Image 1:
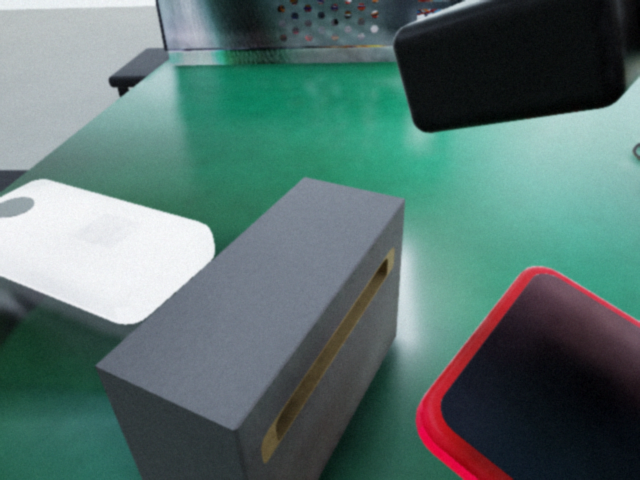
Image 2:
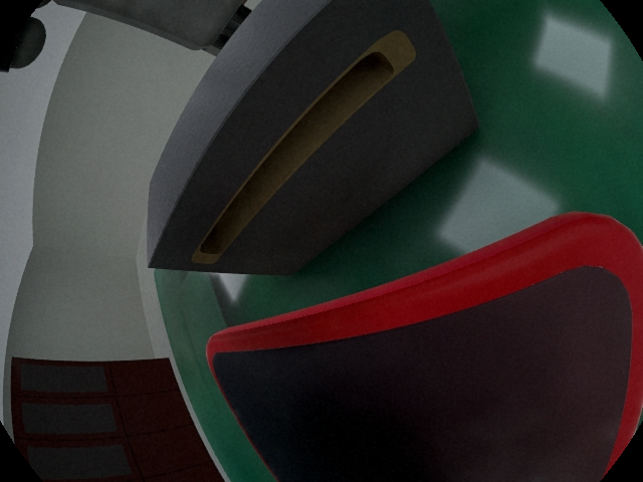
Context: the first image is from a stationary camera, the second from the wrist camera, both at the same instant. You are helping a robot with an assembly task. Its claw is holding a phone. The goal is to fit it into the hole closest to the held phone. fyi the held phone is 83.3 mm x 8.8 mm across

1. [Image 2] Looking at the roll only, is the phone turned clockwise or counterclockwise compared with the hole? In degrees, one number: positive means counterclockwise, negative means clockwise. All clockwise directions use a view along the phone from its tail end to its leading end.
2.0
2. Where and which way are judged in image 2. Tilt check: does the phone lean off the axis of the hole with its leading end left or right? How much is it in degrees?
0.5° left
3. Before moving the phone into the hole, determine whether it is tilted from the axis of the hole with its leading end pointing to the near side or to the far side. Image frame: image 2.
Near side
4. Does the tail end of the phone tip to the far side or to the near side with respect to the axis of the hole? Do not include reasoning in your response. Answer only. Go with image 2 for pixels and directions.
Far side
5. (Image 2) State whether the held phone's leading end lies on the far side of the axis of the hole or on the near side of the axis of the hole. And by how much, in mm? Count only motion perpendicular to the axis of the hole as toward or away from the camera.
14.8 mm to the near side
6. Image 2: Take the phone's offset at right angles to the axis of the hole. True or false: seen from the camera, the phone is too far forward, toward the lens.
True
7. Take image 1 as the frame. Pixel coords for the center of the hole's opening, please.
[341, 334]
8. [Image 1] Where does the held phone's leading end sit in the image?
[476, 329]
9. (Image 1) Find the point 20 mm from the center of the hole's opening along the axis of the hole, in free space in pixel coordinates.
[397, 353]
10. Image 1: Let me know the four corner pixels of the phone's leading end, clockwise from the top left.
[528, 261], [518, 277], [409, 416], [417, 402]
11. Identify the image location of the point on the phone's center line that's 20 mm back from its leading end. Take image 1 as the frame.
[535, 371]
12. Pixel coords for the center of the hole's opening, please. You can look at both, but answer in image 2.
[272, 173]
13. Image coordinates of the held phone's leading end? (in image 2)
[321, 305]
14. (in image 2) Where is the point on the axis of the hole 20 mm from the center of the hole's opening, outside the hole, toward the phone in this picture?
[294, 232]
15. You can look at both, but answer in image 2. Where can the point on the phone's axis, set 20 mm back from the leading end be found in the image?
[368, 414]
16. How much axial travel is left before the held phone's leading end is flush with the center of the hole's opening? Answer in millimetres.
41.4 mm
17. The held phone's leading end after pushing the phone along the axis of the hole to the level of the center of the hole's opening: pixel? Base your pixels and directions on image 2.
[257, 133]
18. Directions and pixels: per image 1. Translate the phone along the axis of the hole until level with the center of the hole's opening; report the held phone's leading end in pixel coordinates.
[352, 292]
